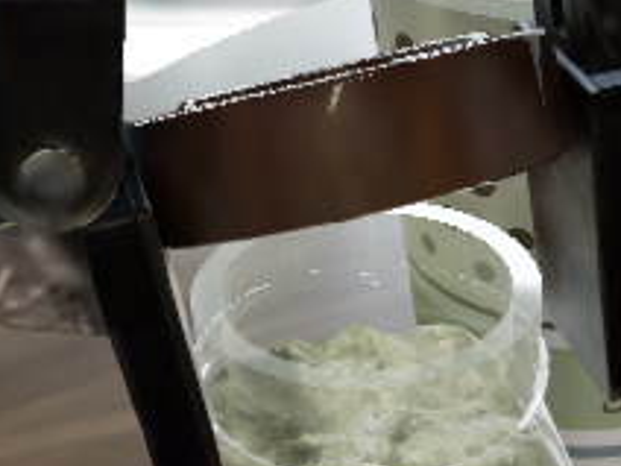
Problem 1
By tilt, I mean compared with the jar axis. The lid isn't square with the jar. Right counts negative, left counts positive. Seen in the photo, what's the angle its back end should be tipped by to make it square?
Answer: -11°
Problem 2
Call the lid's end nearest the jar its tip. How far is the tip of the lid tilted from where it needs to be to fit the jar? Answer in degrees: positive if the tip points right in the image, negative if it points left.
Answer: +11°
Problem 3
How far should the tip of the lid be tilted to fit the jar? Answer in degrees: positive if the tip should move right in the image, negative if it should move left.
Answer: -11°
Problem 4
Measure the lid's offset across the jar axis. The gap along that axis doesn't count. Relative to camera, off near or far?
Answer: Near
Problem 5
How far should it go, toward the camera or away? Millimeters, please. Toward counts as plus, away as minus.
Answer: -1.2 mm
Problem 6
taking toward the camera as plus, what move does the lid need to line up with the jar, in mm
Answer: -1.2 mm
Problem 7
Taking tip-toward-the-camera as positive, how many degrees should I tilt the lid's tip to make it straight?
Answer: -22 degrees
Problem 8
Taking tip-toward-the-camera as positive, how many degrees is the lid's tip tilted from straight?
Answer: 22 degrees
